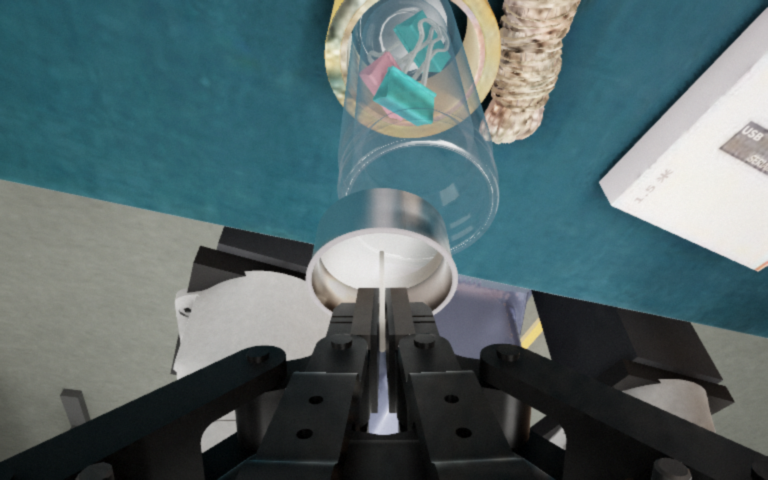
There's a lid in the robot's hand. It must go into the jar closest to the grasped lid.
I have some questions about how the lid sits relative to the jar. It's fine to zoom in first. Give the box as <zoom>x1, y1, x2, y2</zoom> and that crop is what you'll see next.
<zoom>240, 20, 640, 420</zoom>
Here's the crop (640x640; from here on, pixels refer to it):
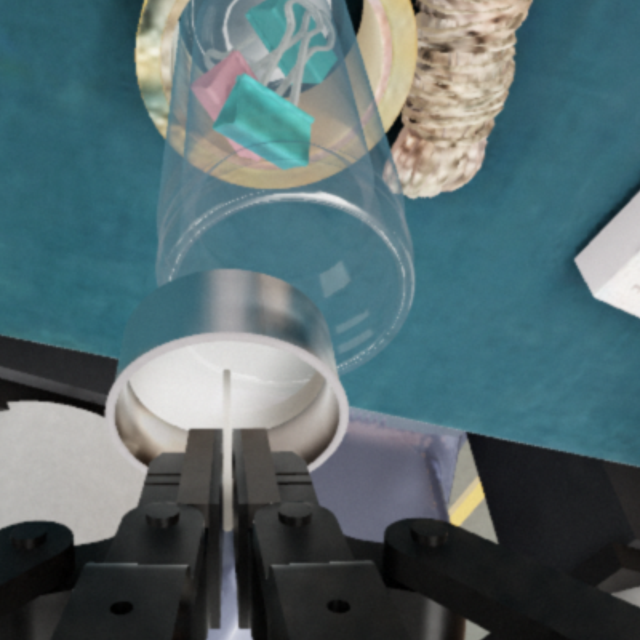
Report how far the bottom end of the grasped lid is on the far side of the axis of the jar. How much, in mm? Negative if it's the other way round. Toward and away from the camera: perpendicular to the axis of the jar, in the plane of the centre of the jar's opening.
2.1
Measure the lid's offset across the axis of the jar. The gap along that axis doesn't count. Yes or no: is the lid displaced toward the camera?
No
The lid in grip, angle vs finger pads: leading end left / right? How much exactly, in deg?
0°
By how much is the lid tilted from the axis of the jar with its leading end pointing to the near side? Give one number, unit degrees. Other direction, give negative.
1
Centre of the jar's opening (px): (286, 299)
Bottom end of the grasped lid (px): (226, 350)
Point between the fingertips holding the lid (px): (228, 487)
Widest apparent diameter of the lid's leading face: 209 px
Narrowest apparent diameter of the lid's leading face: 149 px
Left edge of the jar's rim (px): (172, 304)
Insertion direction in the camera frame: [0.00, -0.68, 0.73]
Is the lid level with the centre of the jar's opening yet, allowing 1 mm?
No
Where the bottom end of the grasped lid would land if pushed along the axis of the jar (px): (226, 309)
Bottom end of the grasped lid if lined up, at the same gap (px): (289, 341)
